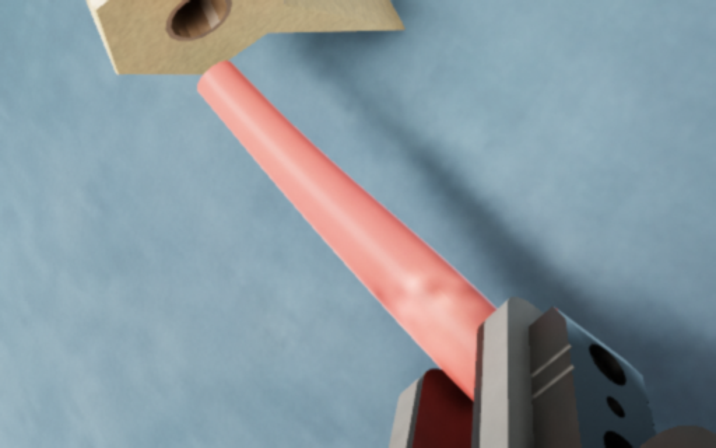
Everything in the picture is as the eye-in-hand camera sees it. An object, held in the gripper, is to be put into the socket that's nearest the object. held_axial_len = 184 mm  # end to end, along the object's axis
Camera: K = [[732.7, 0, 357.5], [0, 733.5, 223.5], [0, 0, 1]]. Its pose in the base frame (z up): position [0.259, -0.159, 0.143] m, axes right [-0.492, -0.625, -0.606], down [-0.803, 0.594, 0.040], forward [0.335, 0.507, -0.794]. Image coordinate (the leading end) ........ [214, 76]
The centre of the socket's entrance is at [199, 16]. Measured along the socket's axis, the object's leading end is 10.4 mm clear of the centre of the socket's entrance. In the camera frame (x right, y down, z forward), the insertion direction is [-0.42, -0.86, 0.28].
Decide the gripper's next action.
Swing the object's back end 17° left and 5° to the near side, pivoting on its leading end. Move the object 2.0 mm right and 3.4 mm to the near side. Then push it straight in.
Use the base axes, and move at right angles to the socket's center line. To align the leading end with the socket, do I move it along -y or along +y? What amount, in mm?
3.7 mm -y
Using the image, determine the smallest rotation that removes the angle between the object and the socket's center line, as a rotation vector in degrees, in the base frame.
[1, 14, -10]
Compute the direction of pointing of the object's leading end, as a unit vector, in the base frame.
[0.97, 0.07, 0.24]
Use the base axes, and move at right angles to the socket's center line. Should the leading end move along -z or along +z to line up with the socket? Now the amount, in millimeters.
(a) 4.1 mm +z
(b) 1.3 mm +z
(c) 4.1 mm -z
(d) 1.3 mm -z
b
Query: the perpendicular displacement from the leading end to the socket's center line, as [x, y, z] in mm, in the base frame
[-0.4, -3.7, 1.3]
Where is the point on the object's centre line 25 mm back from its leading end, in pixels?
[306, 176]
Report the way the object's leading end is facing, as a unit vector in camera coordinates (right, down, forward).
[-0.67, -0.72, 0.17]
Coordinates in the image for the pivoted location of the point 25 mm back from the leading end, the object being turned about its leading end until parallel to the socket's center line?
[268, 195]
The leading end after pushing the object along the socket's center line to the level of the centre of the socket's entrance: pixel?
[193, 31]
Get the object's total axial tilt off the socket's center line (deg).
17
